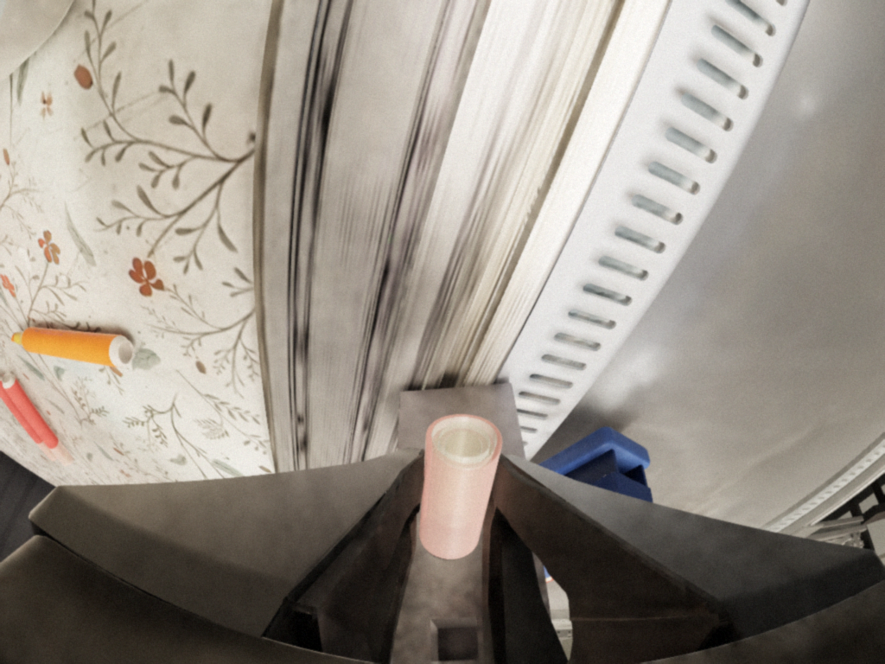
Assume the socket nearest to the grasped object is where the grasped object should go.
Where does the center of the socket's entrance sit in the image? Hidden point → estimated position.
(449, 532)

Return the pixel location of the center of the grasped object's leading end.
(449, 533)

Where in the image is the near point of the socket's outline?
(454, 558)

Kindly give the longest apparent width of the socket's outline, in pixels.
59

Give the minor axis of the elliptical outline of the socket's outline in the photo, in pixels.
53

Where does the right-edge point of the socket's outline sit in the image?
(478, 526)

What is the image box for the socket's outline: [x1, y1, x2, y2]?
[420, 506, 478, 559]

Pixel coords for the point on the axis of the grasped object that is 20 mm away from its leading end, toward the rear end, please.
(457, 486)

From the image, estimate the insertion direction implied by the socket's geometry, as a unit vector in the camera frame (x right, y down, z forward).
[0.08, 0.75, 0.66]

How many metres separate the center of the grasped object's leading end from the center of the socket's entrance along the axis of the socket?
0.0158 m

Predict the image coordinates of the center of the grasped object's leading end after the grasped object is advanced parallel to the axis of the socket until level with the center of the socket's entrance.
(452, 552)

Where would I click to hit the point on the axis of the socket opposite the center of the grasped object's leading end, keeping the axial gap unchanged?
(445, 511)

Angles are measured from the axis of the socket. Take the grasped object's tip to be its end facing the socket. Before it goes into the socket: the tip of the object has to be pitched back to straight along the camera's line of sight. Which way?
Away from the lens

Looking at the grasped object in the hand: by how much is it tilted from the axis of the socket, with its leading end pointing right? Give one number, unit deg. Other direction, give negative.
-10

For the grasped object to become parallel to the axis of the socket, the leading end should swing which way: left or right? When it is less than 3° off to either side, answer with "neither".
Right

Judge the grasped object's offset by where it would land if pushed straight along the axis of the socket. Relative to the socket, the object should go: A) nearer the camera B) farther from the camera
B

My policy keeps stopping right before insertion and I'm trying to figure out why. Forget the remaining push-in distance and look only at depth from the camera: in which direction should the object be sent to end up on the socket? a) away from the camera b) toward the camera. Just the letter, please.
a
